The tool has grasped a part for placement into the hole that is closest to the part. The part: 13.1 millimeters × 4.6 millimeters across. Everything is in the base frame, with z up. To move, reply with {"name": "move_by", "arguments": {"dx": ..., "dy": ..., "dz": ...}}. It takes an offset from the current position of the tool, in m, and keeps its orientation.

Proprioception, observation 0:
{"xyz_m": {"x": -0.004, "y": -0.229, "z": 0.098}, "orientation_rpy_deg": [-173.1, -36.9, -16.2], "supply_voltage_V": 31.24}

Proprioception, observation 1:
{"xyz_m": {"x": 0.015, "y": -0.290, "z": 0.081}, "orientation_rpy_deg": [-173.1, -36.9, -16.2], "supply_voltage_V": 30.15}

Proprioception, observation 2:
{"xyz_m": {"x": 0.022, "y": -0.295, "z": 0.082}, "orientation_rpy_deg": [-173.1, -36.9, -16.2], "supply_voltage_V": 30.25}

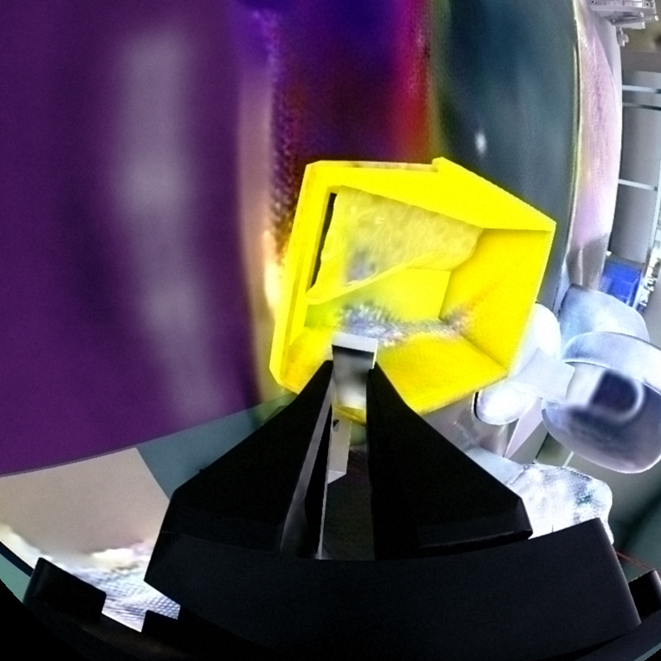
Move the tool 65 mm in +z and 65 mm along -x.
{"name": "move_by", "arguments": {"dx": -0.065, "dy": 0.000, "dz": 0.065}}

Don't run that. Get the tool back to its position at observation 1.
{"name": "move_by", "arguments": {"dx": -0.007, "dy": 0.005, "dz": -0.001}}
